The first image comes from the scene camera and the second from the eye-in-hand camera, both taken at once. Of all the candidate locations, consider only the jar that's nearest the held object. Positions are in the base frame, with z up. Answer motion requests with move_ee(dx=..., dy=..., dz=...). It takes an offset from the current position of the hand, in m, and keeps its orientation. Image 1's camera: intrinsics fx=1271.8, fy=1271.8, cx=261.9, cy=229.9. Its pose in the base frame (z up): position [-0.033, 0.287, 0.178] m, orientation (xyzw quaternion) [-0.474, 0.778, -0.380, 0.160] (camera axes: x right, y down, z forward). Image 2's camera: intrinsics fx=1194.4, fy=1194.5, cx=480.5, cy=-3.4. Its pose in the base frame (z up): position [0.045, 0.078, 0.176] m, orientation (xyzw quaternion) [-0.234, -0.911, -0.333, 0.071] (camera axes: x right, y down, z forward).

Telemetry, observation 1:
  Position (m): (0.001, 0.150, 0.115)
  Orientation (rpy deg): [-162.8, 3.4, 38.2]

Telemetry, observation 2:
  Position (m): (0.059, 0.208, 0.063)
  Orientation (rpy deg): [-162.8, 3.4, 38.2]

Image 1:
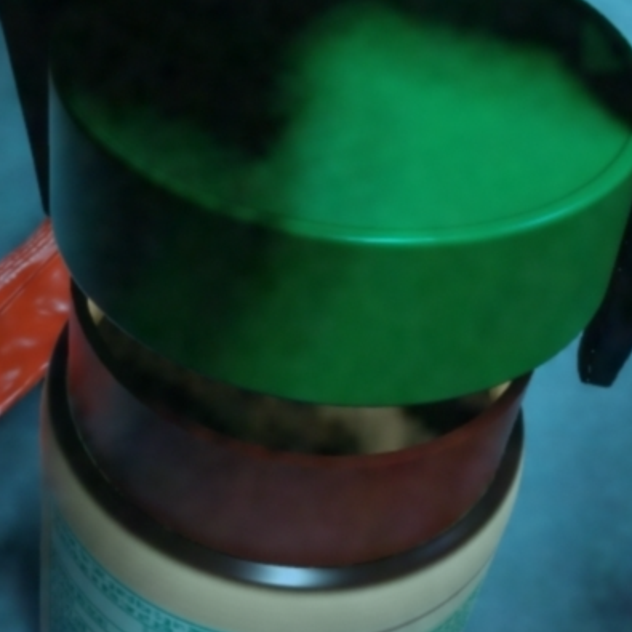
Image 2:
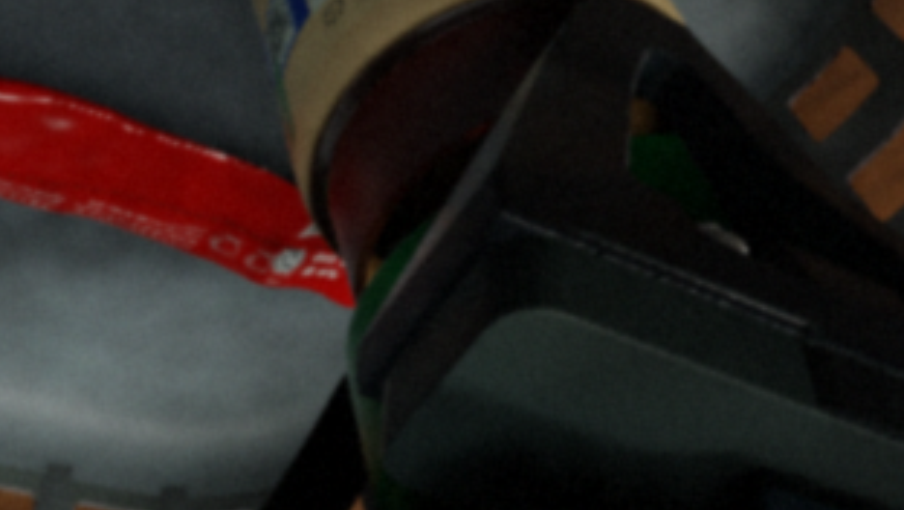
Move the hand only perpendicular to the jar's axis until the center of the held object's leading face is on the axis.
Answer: move_ee(dx=0.000, dy=0.001, dz=0.000)
